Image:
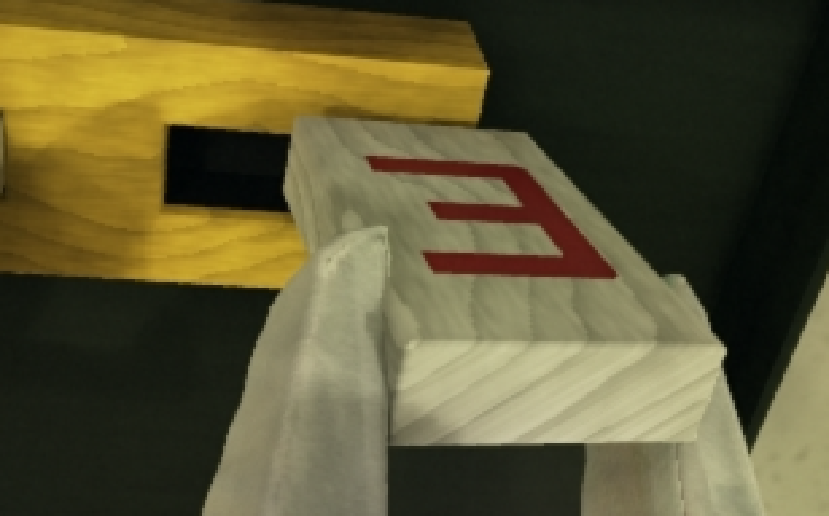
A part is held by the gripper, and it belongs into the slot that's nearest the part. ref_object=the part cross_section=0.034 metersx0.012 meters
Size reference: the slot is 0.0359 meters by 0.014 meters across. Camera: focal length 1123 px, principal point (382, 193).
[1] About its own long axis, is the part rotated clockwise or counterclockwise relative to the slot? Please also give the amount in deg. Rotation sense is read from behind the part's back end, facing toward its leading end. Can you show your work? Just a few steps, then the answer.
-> Across its leading end, its midline runs from (287, 153) to (518, 169)
Matched to the slot, that would run from (286, 159) to (519, 163)
So it's rolled about 3° clockwise
Answer: 3° clockwise
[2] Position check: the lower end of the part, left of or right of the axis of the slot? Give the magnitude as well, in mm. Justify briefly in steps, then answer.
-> Leading end at (406, 161), slot at (289, 178)
Gap along the axis ≈ 6.3 mm
Pushed straight in, it lands at (401, 140)
Its miss has a component of 115.9 px right
Scale that way ≈ 6.92 px/mm
Offset = 115.9 / 6.92 = 16.7 mm
Answer: 16.7 mm right
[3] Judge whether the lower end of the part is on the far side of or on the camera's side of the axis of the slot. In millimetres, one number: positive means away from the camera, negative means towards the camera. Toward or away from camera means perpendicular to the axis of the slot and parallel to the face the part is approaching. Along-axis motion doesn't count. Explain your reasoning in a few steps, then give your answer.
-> Leading end at (406, 161), slot at (289, 178)
Gap along the axis ≈ 6.3 mm
Pushed straight in, it lands at (401, 140)
Its miss has a component of 21.5 px towards the camera
Scale that way ≈ 5.98 px/mm
Offset = 21.5 / 5.98 = 3.6 mm
Answer: -3.6
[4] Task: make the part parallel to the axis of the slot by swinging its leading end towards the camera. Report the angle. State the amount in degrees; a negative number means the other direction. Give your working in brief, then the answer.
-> Leading end at (406, 161)
50 mm back along its center line: (539, 363)
If it were straight, that would be at (466, 406)
The difference has a component of 26.3 px towards the camera
At about 7.43 px/mm, that's 26.3 / 7.43 = 3.5 mm
Its back end leans asin(3.5 / 50) = 4° that way, so its leading end points away from the camera
Answer: 4
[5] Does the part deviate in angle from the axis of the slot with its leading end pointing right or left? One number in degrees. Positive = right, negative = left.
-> -9
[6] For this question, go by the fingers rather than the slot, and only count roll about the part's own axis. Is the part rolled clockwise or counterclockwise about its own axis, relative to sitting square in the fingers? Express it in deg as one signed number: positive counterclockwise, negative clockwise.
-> 12
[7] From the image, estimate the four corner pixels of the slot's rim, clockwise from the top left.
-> (165, 124), (420, 145), (404, 228), (160, 211)
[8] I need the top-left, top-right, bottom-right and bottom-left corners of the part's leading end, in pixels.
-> (293, 112), (527, 130), (509, 206), (281, 194)
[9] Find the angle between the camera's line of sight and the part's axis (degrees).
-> 29
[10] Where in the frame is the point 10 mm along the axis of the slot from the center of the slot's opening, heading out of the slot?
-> (292, 215)
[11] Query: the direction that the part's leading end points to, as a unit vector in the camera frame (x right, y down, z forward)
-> [-0.25, -0.43, 0.87]
